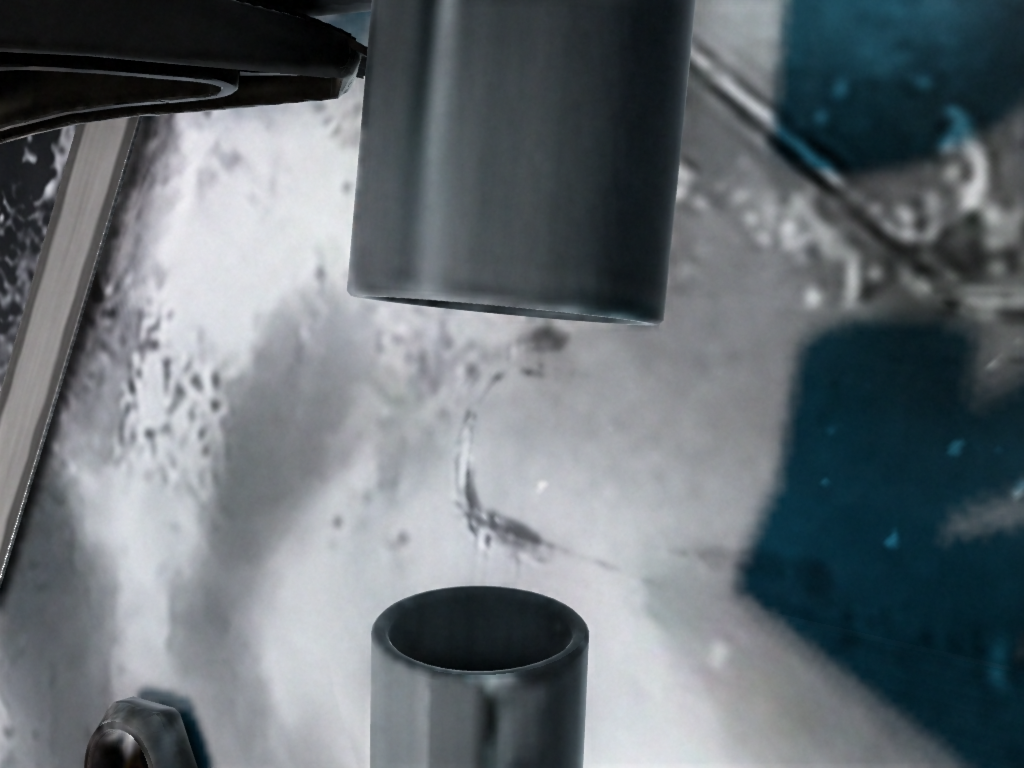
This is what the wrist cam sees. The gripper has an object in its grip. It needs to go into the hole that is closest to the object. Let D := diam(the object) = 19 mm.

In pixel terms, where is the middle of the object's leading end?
(480, 621)
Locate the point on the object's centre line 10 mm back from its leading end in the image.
(477, 728)
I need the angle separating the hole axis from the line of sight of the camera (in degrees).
89
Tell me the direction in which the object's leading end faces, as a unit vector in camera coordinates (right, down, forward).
[0.03, -0.99, -0.15]
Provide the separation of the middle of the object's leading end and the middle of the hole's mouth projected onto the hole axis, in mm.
27.4
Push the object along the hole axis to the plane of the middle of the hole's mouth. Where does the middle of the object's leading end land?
(511, 310)
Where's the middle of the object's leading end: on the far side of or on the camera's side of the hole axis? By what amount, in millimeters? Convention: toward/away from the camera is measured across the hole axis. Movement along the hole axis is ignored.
Unclear from this view: somewhere between 4.0 mm to the camera's side and 11.0 mm to the far side. A closer look or another angle would help.
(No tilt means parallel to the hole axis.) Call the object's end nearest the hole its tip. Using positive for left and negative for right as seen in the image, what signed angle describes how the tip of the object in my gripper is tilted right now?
4°
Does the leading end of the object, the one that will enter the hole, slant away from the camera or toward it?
toward
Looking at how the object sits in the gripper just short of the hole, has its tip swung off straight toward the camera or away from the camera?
Its tip has swung 6° toward the camera.
